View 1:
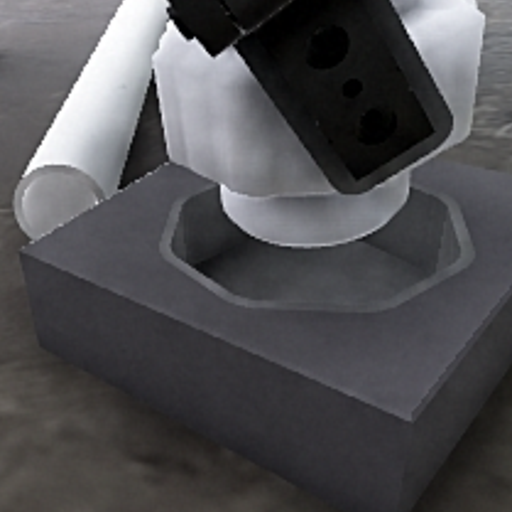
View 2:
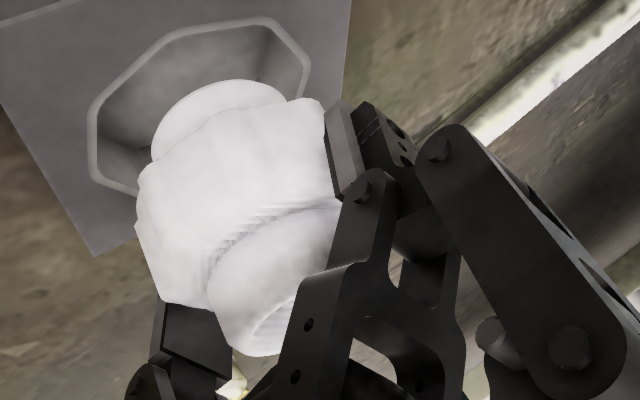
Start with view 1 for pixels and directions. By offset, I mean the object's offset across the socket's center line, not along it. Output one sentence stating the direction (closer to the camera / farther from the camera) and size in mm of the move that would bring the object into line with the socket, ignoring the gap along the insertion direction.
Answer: Move it 1.7 mm closer to the camera.

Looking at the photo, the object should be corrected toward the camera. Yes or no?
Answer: Yes

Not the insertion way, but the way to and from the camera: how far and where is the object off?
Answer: 1.7 mm too far from the camera

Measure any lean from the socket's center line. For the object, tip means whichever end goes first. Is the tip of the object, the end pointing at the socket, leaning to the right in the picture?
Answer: Yes

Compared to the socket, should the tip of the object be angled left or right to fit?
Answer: Left.

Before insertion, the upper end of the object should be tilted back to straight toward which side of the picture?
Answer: Right

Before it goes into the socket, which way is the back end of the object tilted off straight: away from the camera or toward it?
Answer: The back end is tilted 5° toward the camera.

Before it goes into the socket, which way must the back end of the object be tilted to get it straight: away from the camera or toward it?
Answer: The back end must be tilted 5° away from the camera.

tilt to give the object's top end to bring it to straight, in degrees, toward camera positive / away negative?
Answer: -5°
